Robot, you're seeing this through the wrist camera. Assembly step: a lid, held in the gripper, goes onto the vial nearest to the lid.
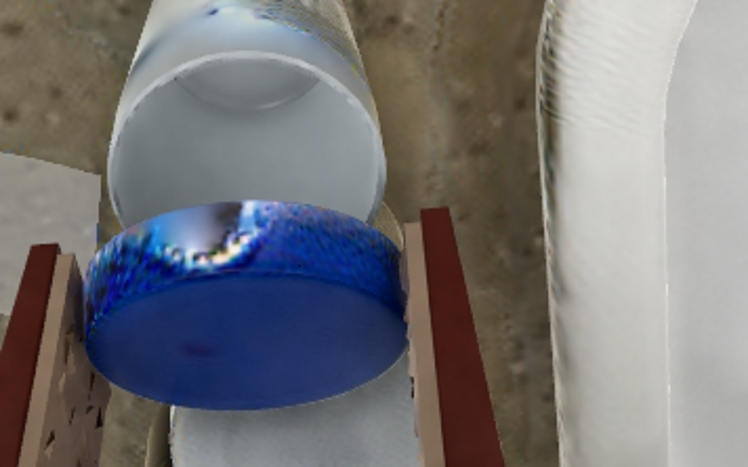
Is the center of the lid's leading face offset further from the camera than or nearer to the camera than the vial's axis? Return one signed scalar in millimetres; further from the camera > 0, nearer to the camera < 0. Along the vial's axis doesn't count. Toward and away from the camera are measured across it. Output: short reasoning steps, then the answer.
Leading end at (244, 281), vial at (246, 180)
Gap along the axis ≈ 12.4 mm
Pushed straight on, it lands at (245, 229)
Its miss has a component of 49.7 px further from the camera
Scale that way ≈ 6.59 px/mm
Offset = 49.7 / 6.59 = 7.5 mm
Answer: +7.5

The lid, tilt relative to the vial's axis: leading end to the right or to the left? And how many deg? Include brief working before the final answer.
Leading end at (244, 281)
10 mm back along its center line: (248, 354)
If it were straight, that would be at (244, 327)
The difference has a component of 4.0 px to the right
At about 8.32 px/mm, that's 4.0 / 8.32 = 0.5 mm
Its rear end leans asin(0.5 / 10) = 3° that way, so its leading end points to the left
Answer: left, 3°

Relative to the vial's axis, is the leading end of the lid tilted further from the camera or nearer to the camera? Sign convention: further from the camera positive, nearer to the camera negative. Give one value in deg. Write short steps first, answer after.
If it were straight, the lid would be seen about 33° from end-on
It's seen about 62° from end-on
Its rear end leans 62 - 33 = 29° further from the camera, so its leading end points nearer to the camera
Answer: -29

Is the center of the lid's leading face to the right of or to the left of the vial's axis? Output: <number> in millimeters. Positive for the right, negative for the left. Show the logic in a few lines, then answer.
Leading end at (244, 281), vial at (246, 180)
Gap along the axis ≈ 12.4 mm
Pushed straight on, it lands at (245, 229)
Its miss has a component of 0.6 px to the left
Scale that way ≈ 7.63 px/mm
Offset = 0.6 / 7.63 = 0.1 mm
Answer: -0.1

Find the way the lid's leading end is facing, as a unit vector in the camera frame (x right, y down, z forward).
[-0.03, -0.85, 0.52]
